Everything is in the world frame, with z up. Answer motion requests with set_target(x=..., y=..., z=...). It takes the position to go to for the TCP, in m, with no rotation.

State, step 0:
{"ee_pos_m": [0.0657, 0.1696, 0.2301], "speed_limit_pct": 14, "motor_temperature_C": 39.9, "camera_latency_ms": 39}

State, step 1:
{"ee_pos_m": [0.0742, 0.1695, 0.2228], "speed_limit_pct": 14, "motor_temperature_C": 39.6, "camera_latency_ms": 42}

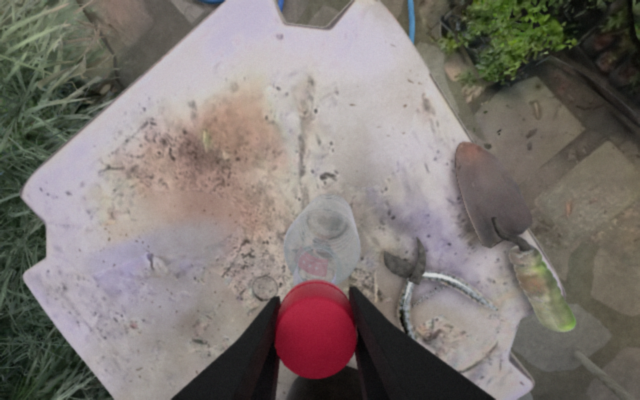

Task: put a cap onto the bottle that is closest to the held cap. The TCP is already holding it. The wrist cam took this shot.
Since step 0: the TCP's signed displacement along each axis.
[0.0085, -0.0001, -0.0073]
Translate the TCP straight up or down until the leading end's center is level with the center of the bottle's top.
set_target(x=0.0742, y=0.1695, z=0.1889)
